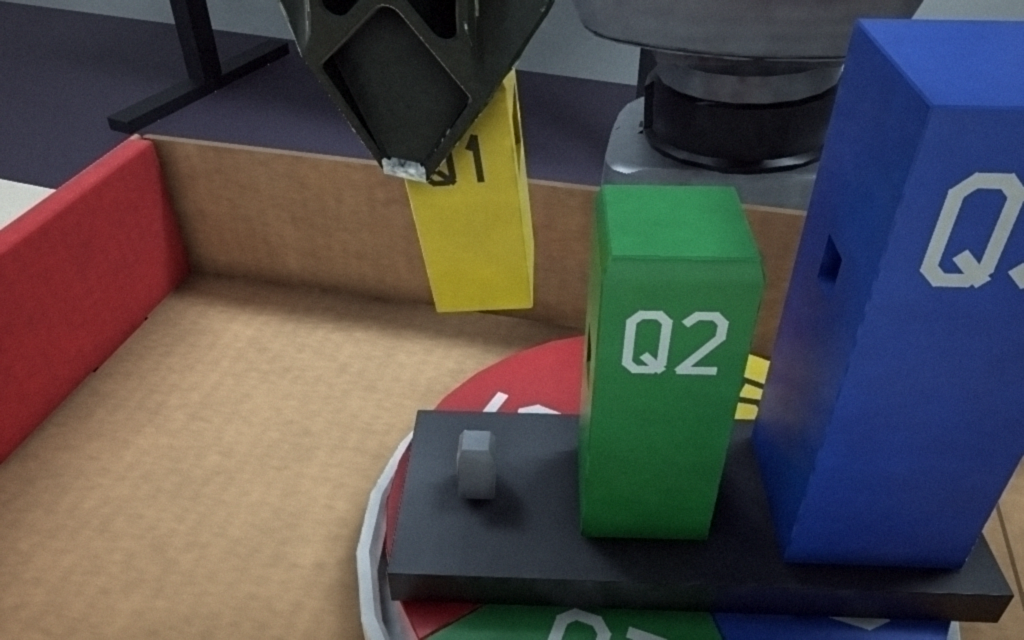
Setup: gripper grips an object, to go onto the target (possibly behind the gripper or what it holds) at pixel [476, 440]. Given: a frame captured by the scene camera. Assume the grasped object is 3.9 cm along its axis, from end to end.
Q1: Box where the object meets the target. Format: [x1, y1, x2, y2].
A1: [270, 20, 870, 620]
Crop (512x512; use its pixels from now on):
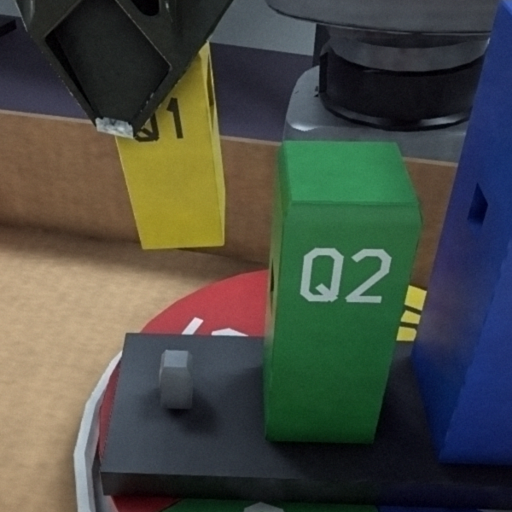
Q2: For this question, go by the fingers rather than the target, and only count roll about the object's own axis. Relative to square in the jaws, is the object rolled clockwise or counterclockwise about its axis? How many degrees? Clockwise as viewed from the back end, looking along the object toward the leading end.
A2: counterclockwise, 9 deg
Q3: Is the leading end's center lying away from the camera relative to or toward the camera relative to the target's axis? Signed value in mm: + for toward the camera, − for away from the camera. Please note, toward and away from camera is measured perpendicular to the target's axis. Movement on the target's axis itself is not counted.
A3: 1.0
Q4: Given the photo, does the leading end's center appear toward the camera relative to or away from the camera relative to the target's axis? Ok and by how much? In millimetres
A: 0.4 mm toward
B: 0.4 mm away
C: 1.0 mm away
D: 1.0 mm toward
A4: D
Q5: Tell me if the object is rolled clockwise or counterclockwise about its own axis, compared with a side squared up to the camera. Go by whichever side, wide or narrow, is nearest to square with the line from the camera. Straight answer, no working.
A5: clockwise
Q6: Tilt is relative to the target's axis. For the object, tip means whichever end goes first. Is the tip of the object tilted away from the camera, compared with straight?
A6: Yes
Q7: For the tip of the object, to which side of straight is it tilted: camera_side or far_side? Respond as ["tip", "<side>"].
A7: ["tip", "far_side"]
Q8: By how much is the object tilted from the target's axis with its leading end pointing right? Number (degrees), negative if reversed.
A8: 6
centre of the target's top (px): (175, 358)
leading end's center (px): (185, 219)
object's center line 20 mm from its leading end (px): (169, 128)
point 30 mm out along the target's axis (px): (171, 242)
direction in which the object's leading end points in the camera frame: [0.10, 0.68, 0.73]
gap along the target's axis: 35.7 mm
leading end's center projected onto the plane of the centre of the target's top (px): (188, 361)
